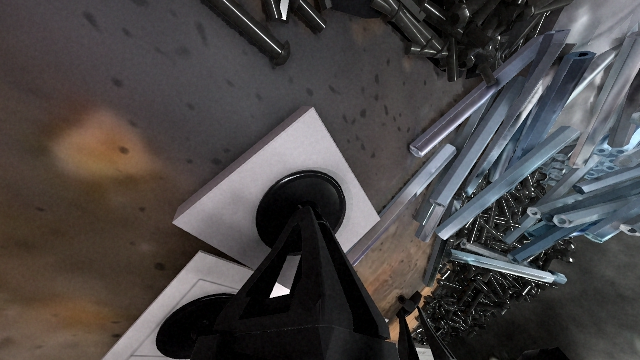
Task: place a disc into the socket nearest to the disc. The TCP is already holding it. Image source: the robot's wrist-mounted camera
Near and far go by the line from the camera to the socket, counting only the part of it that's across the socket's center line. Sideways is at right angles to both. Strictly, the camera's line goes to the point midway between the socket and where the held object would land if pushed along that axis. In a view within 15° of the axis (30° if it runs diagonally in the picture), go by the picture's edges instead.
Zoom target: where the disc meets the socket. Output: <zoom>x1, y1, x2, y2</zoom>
<zoom>170, 130, 380, 340</zoom>
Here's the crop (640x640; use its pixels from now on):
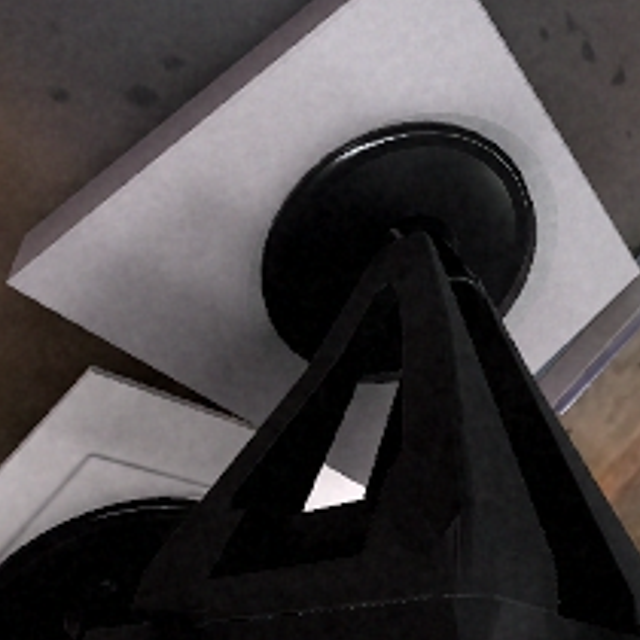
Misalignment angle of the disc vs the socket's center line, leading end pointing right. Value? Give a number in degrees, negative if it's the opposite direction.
+0.4
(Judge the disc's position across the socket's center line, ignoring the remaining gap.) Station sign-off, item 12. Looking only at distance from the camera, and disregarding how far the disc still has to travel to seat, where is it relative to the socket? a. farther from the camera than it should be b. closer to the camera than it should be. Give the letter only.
b
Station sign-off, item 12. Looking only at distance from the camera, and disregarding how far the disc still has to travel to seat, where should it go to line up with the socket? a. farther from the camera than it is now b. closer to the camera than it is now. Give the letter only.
a
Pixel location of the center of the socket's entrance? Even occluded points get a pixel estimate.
(421,270)
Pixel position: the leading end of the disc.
(406,252)
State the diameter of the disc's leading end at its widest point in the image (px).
287
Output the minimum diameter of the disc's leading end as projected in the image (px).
224
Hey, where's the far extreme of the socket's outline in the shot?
(475,346)
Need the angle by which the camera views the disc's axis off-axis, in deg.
38.6
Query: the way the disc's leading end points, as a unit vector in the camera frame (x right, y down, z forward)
[-0.43, -0.37, 0.82]
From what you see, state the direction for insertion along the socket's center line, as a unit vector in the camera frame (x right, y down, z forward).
[-0.43, -0.36, 0.83]
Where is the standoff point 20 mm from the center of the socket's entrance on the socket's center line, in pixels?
(451,312)
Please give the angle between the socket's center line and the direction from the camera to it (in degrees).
40.1
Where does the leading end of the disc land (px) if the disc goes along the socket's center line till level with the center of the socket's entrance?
(405,251)
